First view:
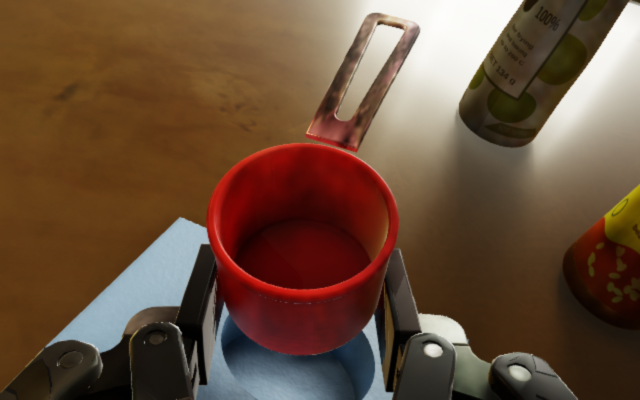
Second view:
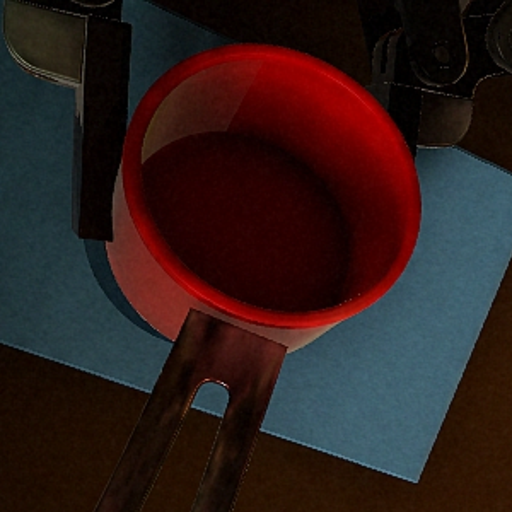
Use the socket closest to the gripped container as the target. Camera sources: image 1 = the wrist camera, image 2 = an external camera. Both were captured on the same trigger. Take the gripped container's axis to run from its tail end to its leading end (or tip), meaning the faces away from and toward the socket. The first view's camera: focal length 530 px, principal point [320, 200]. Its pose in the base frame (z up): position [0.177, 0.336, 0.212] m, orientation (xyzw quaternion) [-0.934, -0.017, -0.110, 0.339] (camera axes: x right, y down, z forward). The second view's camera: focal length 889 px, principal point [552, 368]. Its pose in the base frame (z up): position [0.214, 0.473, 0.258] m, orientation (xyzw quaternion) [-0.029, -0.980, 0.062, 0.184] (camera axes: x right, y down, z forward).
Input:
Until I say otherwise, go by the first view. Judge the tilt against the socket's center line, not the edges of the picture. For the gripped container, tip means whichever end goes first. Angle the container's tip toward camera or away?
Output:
toward
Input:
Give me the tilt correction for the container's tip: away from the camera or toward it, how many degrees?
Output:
Toward the camera, 23°
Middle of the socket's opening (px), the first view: [300, 346]
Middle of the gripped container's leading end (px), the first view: [301, 280]
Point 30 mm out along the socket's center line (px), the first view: [325, 282]
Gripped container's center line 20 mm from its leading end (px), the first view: [302, 245]
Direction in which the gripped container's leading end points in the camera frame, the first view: [-0.04, 0.61, 0.79]
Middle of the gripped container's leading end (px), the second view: [238, 242]
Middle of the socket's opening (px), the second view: [212, 234]
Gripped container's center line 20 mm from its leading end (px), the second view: [262, 212]
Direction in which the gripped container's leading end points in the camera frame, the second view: [-0.52, 0.17, 0.84]
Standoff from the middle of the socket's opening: 28.5 mm
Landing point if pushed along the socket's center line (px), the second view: [245, 239]
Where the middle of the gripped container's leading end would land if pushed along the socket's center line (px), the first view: [279, 341]
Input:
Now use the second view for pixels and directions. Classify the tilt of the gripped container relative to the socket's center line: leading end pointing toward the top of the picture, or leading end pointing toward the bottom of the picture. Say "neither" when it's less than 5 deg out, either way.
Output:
Down
